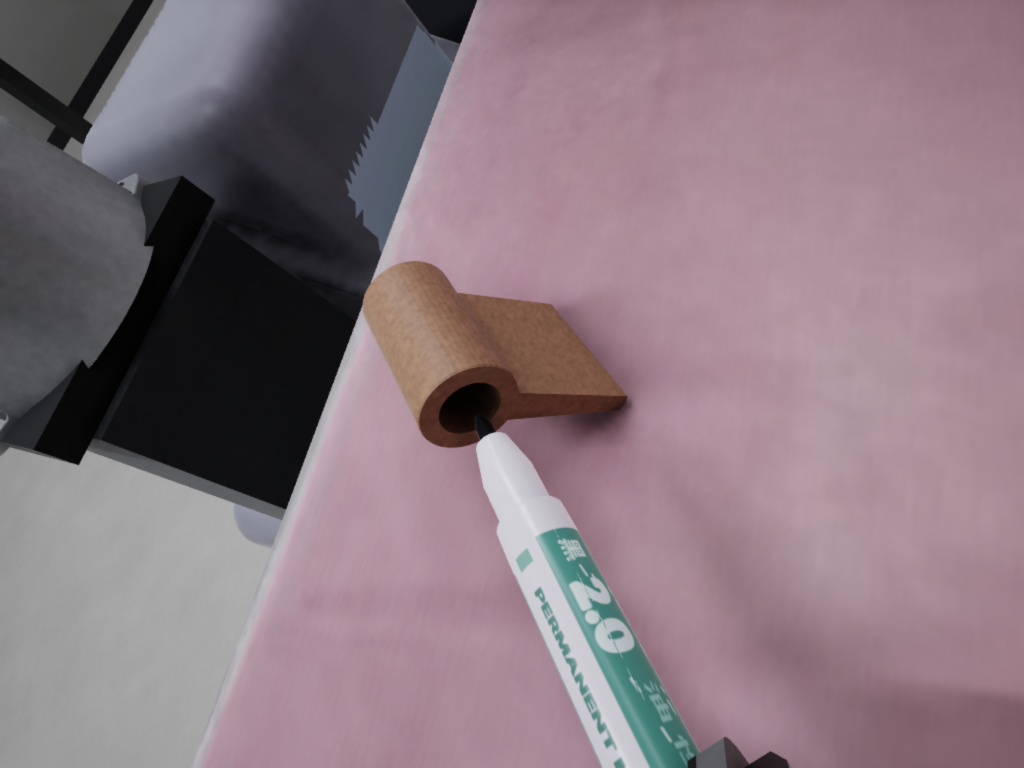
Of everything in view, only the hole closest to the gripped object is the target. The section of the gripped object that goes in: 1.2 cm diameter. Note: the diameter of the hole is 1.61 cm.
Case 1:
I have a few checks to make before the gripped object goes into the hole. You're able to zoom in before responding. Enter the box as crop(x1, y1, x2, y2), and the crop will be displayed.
crop(370, 360, 600, 590)
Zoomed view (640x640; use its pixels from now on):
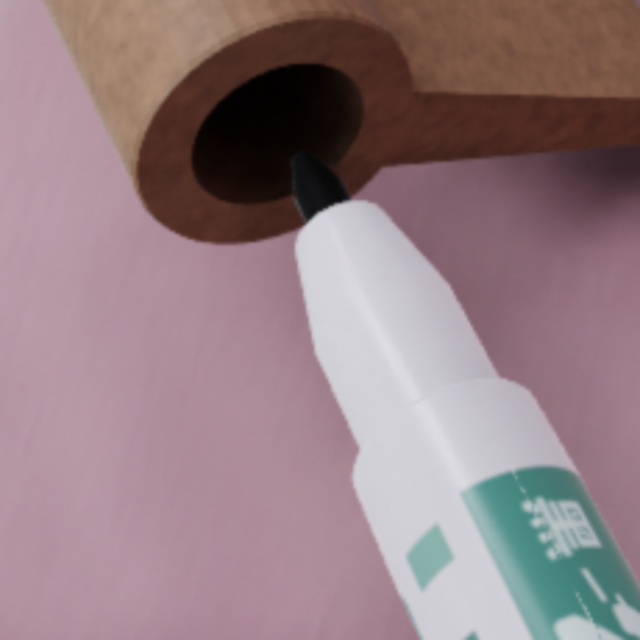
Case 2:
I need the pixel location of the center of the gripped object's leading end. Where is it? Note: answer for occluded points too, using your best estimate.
x=301, y=157
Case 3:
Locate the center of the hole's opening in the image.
x=278, y=135
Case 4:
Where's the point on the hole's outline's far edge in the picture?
x=308, y=186
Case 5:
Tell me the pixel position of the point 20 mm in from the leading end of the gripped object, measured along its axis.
x=389, y=332
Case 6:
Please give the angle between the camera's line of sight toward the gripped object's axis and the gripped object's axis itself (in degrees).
51
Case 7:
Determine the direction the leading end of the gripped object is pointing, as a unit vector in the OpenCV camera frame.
[-0.38, -0.67, 0.64]
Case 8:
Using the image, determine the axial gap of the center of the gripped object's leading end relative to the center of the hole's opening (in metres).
0.0023
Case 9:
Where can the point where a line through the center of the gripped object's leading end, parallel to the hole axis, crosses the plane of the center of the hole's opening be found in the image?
x=291, y=140
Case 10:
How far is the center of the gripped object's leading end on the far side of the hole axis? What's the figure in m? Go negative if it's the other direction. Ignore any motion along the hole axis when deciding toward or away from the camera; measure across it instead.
0.0014
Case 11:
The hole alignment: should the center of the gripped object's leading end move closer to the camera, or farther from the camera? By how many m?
0.0014 m closer
